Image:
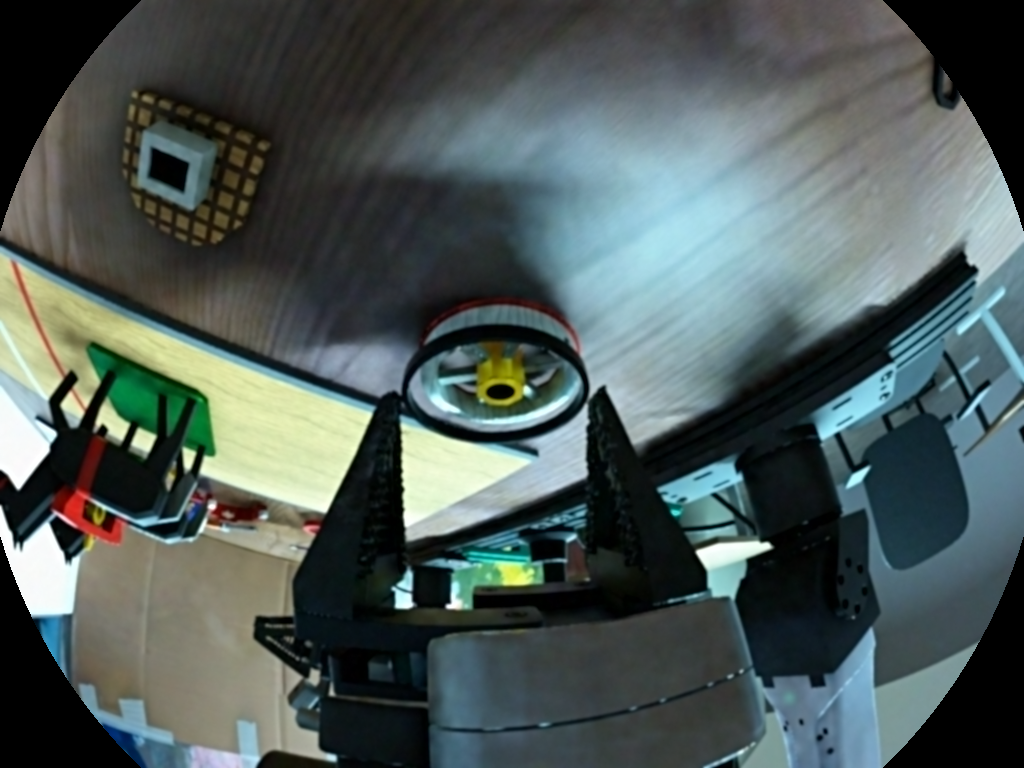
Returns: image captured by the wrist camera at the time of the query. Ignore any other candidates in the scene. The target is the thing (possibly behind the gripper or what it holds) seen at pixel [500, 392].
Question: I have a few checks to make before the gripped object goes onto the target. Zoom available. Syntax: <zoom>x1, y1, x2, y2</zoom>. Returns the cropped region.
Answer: <zoom>370, 230, 670, 530</zoom>
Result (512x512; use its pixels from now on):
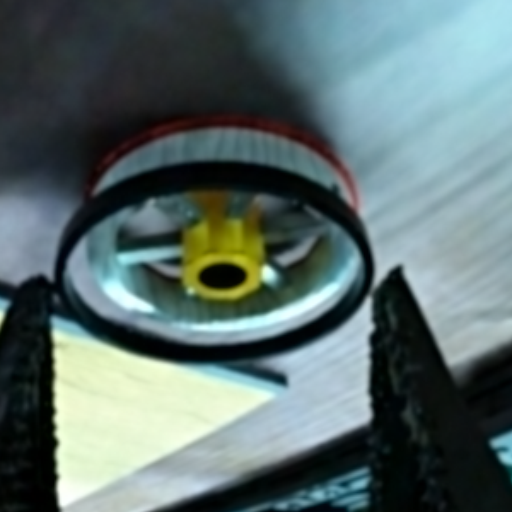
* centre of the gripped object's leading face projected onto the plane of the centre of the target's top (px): x=214, y=266
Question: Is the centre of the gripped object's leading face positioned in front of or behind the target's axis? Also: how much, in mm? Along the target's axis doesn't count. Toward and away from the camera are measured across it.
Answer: in front, 4.3 mm
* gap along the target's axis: 1.6 mm
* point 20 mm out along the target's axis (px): x=225, y=352
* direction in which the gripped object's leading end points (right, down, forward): [-0.05, -0.81, 0.59]
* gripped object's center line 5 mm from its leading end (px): x=214, y=290
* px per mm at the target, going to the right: 4.2
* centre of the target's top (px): x=223, y=276
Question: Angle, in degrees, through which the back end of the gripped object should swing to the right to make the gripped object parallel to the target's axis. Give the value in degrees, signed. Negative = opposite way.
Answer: -1
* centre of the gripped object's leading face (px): x=214, y=272
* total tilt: 1 degree
